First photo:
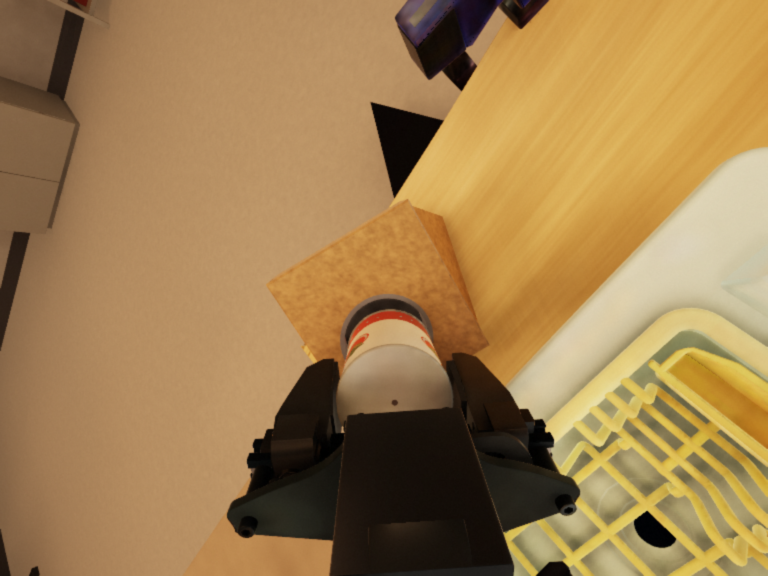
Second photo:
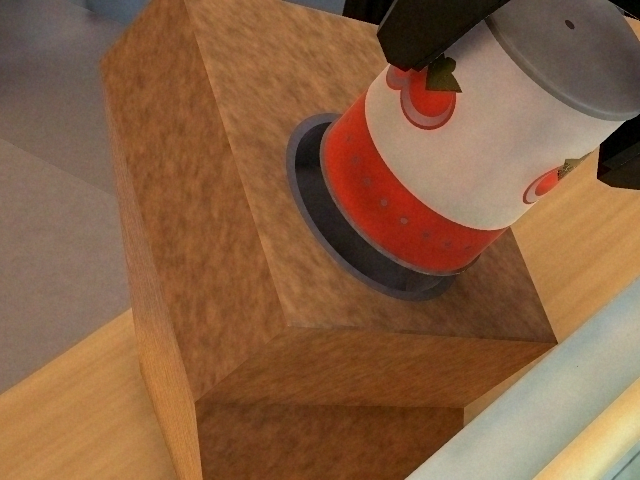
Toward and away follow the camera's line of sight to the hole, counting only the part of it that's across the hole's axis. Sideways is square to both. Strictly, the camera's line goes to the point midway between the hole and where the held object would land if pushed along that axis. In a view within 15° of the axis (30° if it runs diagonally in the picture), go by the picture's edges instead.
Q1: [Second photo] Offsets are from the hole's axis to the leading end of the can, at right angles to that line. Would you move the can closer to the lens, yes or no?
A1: No
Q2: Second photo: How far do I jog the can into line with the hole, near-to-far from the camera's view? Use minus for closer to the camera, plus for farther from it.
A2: +2.5 mm
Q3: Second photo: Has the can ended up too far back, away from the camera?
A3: No
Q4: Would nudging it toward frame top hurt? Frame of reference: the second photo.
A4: No
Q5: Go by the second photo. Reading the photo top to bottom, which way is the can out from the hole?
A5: Toward the bottom
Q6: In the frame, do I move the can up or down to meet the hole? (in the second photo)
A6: up
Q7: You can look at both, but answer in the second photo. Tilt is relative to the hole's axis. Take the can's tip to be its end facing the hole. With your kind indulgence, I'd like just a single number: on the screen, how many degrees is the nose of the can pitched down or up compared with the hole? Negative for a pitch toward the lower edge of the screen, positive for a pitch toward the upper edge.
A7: -4°
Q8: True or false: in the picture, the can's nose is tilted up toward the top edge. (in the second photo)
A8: False
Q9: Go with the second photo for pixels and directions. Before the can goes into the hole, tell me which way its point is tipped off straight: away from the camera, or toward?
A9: Away
